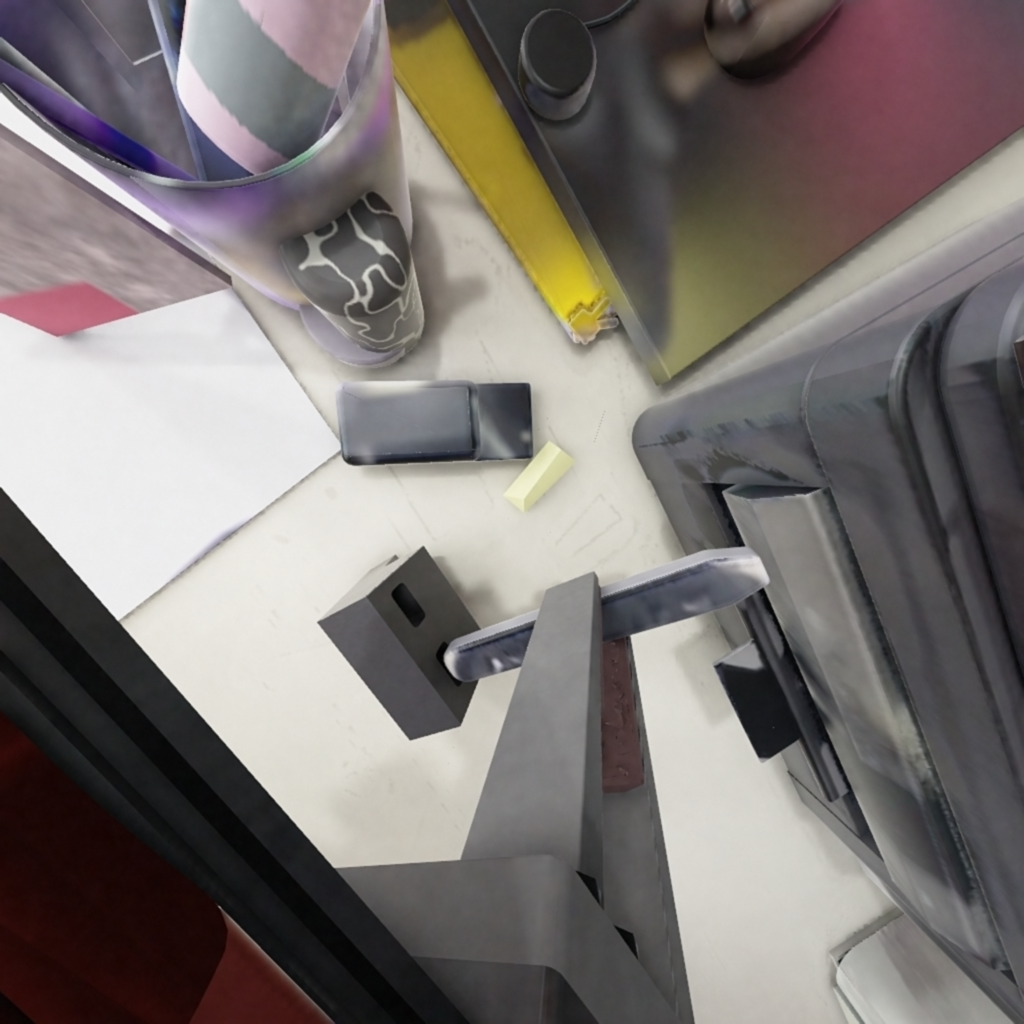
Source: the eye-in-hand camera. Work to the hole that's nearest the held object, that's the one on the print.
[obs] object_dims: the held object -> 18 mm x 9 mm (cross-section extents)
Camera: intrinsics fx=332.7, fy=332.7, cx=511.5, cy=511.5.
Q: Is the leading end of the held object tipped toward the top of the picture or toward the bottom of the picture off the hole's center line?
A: Up

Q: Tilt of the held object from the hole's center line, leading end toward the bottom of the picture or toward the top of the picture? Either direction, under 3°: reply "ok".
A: ok

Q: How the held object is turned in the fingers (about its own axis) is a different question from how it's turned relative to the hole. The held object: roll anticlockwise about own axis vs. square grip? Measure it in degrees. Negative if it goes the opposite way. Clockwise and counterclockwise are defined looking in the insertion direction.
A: 0

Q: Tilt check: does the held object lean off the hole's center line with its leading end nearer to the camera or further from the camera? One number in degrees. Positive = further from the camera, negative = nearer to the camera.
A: +1

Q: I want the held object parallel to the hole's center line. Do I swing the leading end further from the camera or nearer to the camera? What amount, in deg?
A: Nearer, 1°

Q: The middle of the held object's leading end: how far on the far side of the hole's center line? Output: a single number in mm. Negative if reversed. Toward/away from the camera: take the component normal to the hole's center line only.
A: -3

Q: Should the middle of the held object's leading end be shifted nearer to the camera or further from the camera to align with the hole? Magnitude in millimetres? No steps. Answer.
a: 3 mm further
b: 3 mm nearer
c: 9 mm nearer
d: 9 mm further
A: a

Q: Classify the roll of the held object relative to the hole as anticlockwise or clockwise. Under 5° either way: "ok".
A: ok

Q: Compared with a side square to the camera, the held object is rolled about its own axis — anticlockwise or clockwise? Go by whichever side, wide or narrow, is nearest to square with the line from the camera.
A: Anticlockwise

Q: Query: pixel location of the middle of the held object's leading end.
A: [451, 663]

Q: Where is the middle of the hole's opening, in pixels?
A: [451, 663]

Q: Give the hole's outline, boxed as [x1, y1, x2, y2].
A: [434, 639, 466, 689]

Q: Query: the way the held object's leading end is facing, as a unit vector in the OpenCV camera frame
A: [-0.83, 0.41, 0.37]

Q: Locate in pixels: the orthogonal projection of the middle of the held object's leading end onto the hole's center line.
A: [455, 662]

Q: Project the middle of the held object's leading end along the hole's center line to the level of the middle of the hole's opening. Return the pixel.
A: [446, 665]
